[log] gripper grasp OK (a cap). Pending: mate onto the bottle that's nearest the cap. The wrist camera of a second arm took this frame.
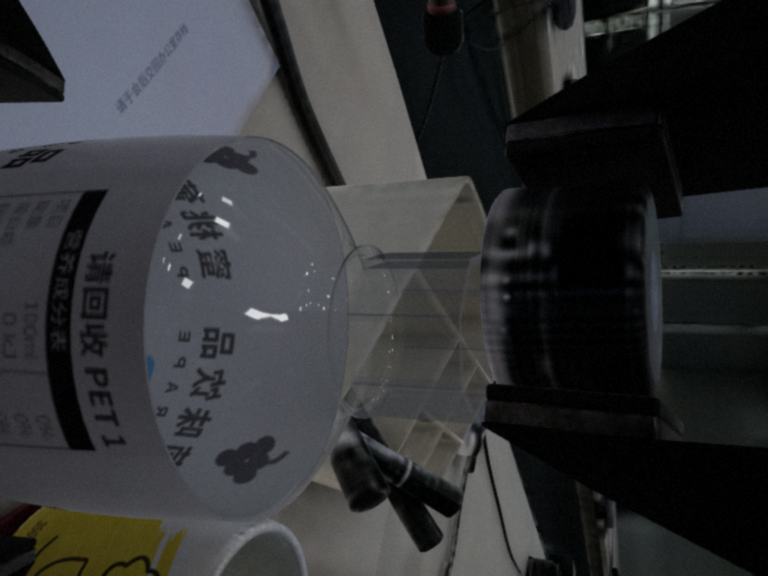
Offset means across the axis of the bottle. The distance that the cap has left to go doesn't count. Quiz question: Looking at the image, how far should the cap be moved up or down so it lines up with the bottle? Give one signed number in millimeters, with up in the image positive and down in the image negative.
-6.3 mm
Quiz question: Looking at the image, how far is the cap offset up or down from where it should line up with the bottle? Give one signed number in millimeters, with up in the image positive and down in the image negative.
+6.3 mm
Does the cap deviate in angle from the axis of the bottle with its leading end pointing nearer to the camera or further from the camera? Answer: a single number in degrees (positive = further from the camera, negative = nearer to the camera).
6
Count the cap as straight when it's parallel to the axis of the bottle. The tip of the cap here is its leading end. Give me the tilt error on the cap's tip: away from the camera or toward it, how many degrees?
Away from the camera, 6°
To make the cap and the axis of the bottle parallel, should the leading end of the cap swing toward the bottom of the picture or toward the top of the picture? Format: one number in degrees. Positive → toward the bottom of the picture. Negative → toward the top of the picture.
-1
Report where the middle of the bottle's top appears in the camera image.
(480, 335)
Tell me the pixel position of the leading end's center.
(512, 294)
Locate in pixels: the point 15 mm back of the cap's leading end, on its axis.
(615, 292)
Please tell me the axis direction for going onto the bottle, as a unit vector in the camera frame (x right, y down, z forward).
[-0.93, -0.01, 0.36]
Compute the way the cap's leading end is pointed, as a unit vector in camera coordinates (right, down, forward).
[-0.90, 0.02, 0.45]
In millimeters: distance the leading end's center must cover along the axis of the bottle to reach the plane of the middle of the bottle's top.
4.4 mm
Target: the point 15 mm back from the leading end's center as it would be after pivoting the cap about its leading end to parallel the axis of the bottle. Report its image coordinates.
(616, 295)
